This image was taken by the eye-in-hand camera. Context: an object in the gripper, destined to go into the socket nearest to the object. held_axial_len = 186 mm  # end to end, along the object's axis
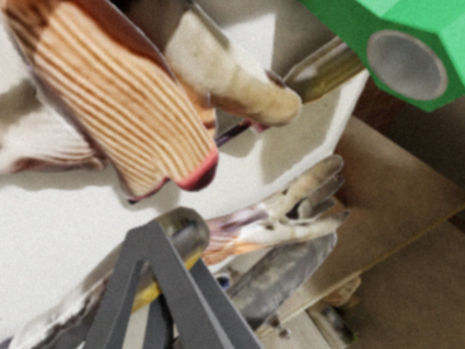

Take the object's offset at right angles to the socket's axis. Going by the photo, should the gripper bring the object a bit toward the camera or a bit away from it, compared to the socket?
A bit away from the camera, 1.8 mm.
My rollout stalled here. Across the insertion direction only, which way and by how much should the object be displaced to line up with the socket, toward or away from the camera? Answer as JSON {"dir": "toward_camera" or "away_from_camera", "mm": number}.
{"dir": "away_from_camera", "mm": 1.8}
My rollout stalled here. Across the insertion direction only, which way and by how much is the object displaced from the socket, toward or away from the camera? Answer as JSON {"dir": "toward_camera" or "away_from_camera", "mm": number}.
{"dir": "toward_camera", "mm": 1.8}
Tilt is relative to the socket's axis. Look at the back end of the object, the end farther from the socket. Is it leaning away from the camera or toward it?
Toward it
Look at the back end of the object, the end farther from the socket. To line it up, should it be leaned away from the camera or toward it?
Away
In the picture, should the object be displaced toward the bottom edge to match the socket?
Yes
